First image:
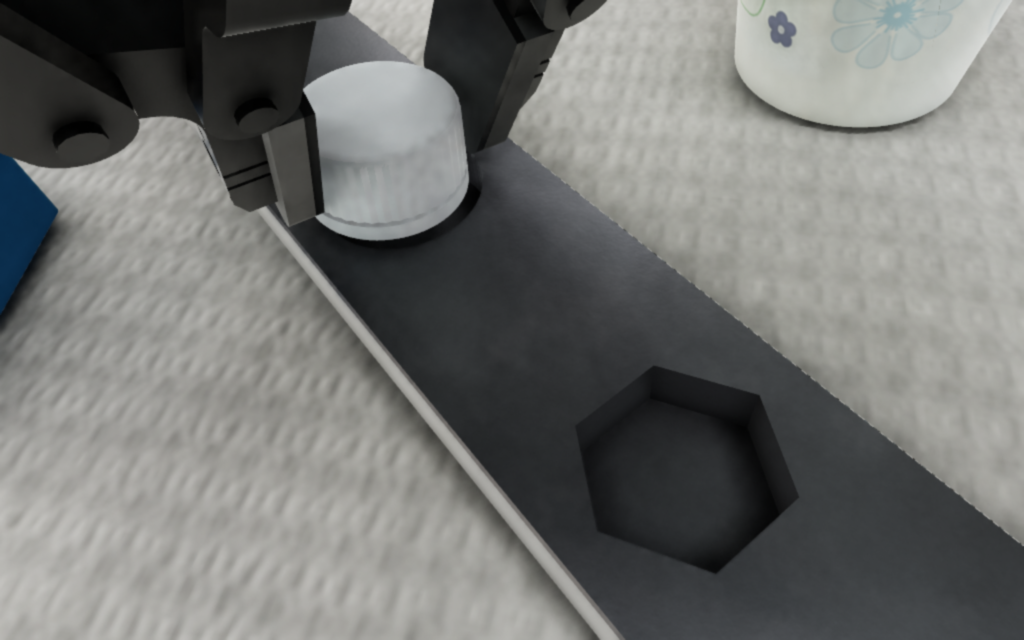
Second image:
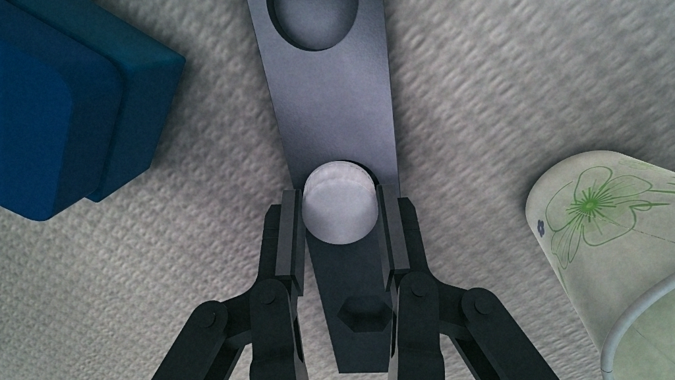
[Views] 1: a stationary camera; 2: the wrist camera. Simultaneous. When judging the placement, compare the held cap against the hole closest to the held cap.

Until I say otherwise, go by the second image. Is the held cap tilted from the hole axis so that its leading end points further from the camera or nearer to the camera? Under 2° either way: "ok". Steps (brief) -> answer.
Leading end at (339, 193)
10 mm back along its center line: (339, 204)
If it were straight, that would be at (337, 204)
The difference has a component of 0.4 px nearer to the camera
At about 2.04 px/mm, that's 0.4 / 2.04 = 0.2 mm
Its back end leans asin(0.2 / 10) = 1° that way, so its leading end points further from the camera
=> ok

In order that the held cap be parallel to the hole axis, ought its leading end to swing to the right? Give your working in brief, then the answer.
Leading end at (339, 193)
10 mm back along its center line: (339, 204)
If it were straight, that would be at (337, 204)
The difference has a component of 2.1 px to the right
At about 2.36 px/mm, that's 2.1 / 2.36 = 0.9 mm
Its back end leans asin(0.9 / 10) = 5° that way, so its leading end points to the left
=> yes

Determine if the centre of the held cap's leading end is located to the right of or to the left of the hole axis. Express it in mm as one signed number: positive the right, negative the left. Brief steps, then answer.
Leading end at (339, 193), hole at (344, 193)
Gap along the axis ≈ 1.7 mm
Pushed straight in, it lands at (339, 191)
Its miss has a component of 5.1 px to the left
Scale that way ≈ 2.19 px/mm
Offset = 5.1 / 2.19 = 2.3 mm
=> -2.3

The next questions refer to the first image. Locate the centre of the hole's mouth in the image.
(401, 187)

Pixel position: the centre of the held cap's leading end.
(388, 183)

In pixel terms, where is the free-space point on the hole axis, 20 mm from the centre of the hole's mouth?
(376, 105)

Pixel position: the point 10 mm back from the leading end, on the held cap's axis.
(379, 142)

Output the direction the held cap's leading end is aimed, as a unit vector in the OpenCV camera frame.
[0.02, 0.62, 0.79]

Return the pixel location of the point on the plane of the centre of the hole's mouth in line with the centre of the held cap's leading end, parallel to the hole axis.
(390, 189)
